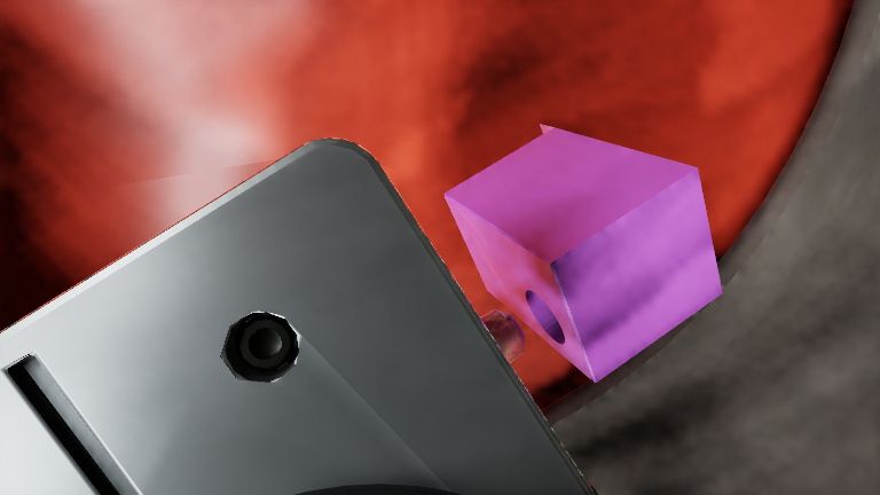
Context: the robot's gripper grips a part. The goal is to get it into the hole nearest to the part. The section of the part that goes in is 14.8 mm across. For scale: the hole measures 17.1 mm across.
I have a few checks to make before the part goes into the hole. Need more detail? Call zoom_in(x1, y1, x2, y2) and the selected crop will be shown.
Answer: zoom_in(460, 240, 590, 370)
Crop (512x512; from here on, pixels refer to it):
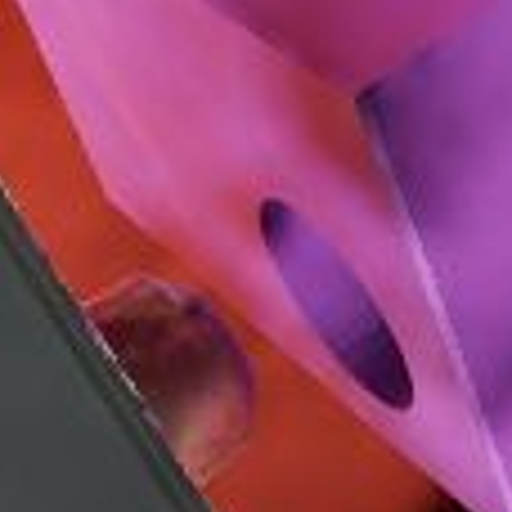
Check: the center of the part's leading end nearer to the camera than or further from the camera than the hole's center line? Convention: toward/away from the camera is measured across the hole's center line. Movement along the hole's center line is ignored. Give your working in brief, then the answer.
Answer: Leading end at (229, 334), hole at (334, 304)
Gap along the axis ≈ 7.7 mm
Pushed straight in, it lands at (322, 272)
Its miss has a component of 8.2 px nearer to the camera
Scale that way ≈ 3.91 px/mm
Offset = 8.2 / 3.91 = 2.1 mm
Answer: Nearer
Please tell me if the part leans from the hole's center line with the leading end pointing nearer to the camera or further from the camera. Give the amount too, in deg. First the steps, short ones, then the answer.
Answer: Leading end at (229, 334)
10 mm back along its center line: (106, 416)
If it were straight, that would be at (106, 415)
The difference has a component of 0.6 px further from the camera
At about 2.38 px/mm, that's 0.6 / 2.38 = 0.3 mm
Its rear end leans asin(0.3 / 10) = 2° that way, so its leading end points nearer to the camera
Answer: 2° nearer
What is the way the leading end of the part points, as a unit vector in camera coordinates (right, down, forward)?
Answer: [0.84, -0.52, 0.16]
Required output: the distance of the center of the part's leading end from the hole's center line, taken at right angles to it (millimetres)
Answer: 3.1
